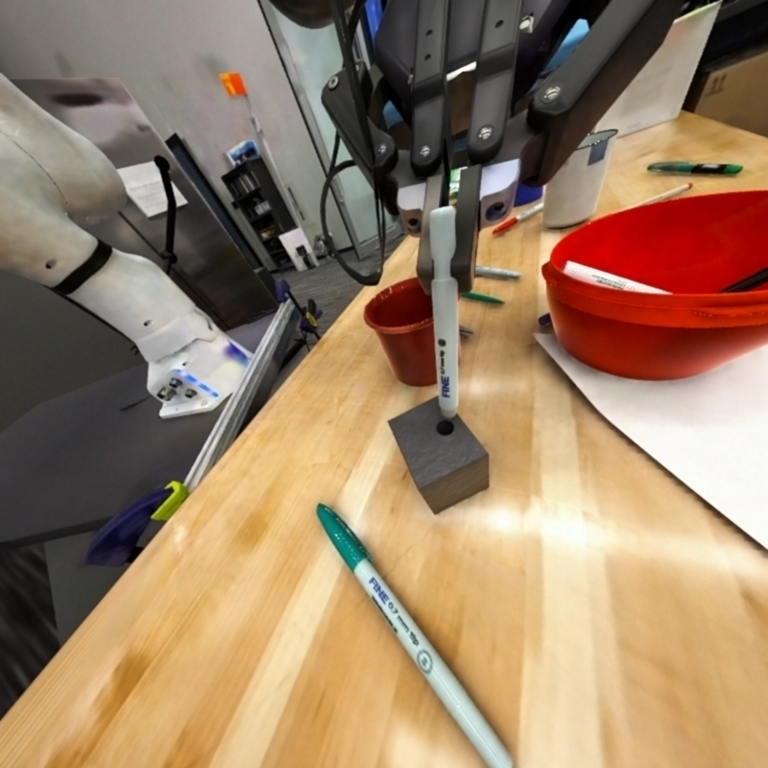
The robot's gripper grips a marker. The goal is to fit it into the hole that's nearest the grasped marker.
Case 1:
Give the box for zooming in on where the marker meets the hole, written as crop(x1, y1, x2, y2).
crop(380, 370, 480, 470)
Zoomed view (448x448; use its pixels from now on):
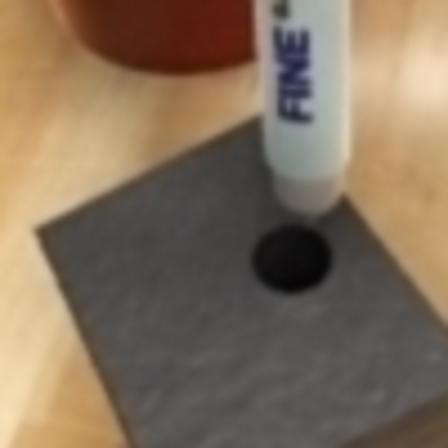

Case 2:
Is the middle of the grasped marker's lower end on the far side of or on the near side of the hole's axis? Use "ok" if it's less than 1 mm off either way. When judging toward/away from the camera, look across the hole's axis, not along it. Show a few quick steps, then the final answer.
Bottom at (309, 225), hole at (291, 258)
Gap along the axis ≈ 1.4 mm
Pushed straight in, it lands at (310, 230)
Its miss has a component of 23.5 px to the far side
Scale that way ≈ 6.23 px/mm
Offset = 23.5 / 6.23 = 3.8 mm
Answer: far side

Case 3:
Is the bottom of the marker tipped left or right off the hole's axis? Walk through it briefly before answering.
Bottom at (309, 225)
30 mm back along its center line: (303, 63)
If it were straight, that would be at (277, 87)
The difference has a component of 31.7 px right
At about 8.61 px/mm, that's 31.7 / 8.61 = 3.7 mm
Its tail end leans asin(3.7 / 30) = 7° that way, so its bottom points left
Answer: left

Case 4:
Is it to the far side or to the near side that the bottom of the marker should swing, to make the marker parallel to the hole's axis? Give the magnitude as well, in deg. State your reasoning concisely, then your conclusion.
Bottom at (309, 225)
30 mm back along its center line: (303, 63)
If it were straight, that would be at (277, 87)
The difference has a component of 20.0 px to the far side
At about 6.28 px/mm, that's 20.0 / 6.28 = 3.2 mm
Its tail end leans asin(3.2 / 30) = 6° that way, so its bottom points to the near side
Answer: 6° to the far side

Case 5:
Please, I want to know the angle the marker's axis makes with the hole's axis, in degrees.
9

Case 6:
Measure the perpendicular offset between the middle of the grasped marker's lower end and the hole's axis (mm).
5.1
